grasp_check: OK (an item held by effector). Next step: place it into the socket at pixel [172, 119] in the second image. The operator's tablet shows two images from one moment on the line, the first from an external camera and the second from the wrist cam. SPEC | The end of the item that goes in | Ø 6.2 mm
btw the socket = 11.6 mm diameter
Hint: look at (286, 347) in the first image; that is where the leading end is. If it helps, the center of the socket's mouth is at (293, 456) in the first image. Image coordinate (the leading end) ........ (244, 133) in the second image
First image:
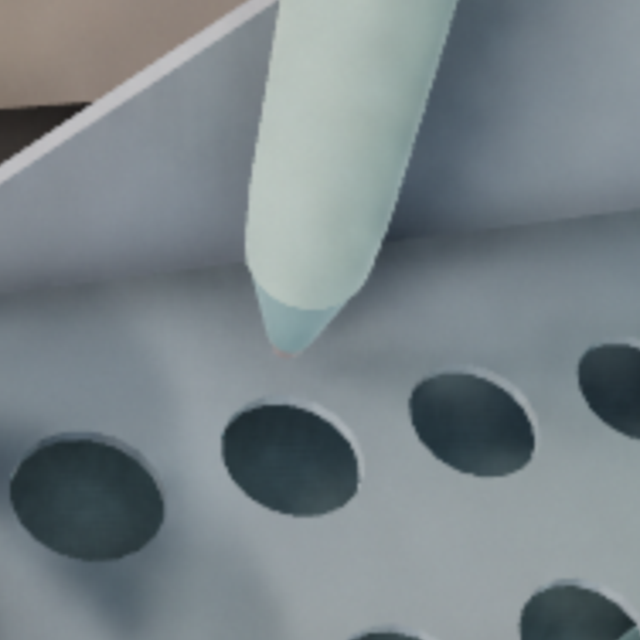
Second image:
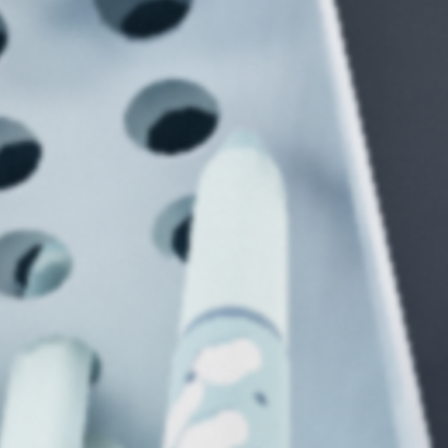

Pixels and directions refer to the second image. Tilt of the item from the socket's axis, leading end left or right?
Right
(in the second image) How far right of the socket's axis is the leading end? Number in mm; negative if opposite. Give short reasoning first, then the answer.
Leading end at (244, 133), socket at (172, 119)
Gap along the axis ≈ 3.5 mm
Pushed straight in, it lands at (241, 118)
Its miss has a component of 67.8 px right
Scale that way ≈ 8.28 px/mm
Offset = 67.8 / 8.28 = 8.2 mm
Answer: 8.2
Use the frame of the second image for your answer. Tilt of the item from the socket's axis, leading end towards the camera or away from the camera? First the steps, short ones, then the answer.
If it were straight, the item would be seen about 34° from end-on
It's seen about 25° from end-on
Its back end leans 34 - 25 = 9° towards the camera, so its leading end points away from the camera
Answer: Away
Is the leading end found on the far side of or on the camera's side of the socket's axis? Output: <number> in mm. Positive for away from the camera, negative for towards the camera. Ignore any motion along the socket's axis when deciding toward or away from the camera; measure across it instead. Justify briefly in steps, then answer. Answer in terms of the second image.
The second image: leading end at (244, 133), socket at (172, 119)
The first image: leading end at (286, 347), socket at (293, 456)
Let g be the gap along the axis, d the offset away from the second image's camera, and s the offset to the right in the second image
s ≈ 8.2 mm
In the second image it looks 3.0 mm out along the axis: 0.55 g + 0.84 d - 0.03 s = 3.0
In the first image it looks -3.8 mm across the axis (right is positive): 0.78 d - 0.62 s = -3.8
Solving: g = 3.4 mm, d = 1.6 mm
Answer: 1.6
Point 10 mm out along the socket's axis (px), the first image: (324, 380)
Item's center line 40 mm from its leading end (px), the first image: (361, 24)
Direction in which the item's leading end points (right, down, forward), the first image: [-0.22, 0.41, 0.89]
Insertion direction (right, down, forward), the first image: [-0.33, 0.54, 0.78]
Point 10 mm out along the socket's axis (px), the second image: (179, 166)
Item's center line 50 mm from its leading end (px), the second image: (232, 353)
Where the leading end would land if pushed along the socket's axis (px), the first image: (276, 373)
